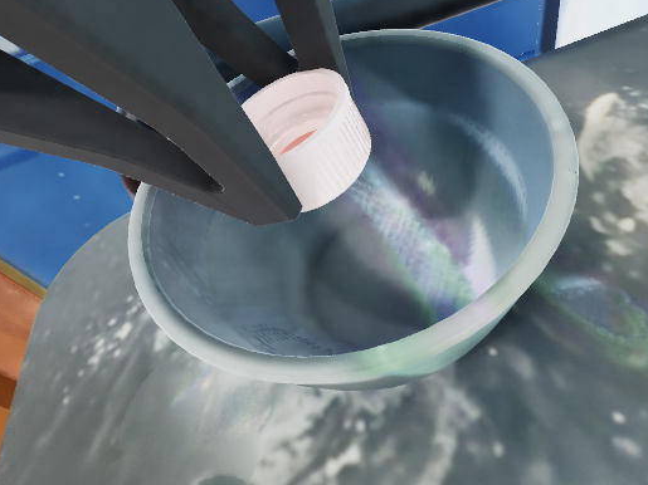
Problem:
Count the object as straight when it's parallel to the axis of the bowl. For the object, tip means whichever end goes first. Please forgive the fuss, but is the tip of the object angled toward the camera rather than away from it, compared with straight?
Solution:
Yes
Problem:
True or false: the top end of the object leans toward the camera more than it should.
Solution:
False
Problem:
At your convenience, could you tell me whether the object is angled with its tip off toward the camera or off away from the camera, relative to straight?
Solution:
Toward
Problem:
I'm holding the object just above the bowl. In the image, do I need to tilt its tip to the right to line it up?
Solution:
No
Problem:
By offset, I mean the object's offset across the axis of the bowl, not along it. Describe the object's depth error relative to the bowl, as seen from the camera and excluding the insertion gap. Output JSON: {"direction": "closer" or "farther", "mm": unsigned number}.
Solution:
{"direction": "closer", "mm": 5.7}
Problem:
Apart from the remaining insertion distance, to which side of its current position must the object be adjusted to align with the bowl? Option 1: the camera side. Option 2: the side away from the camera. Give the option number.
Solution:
2
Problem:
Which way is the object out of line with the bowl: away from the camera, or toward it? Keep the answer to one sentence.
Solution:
It is out of line toward the camera.
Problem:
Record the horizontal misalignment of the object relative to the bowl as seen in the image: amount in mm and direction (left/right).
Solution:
6.1 mm left
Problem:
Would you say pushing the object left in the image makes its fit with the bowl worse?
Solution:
Yes
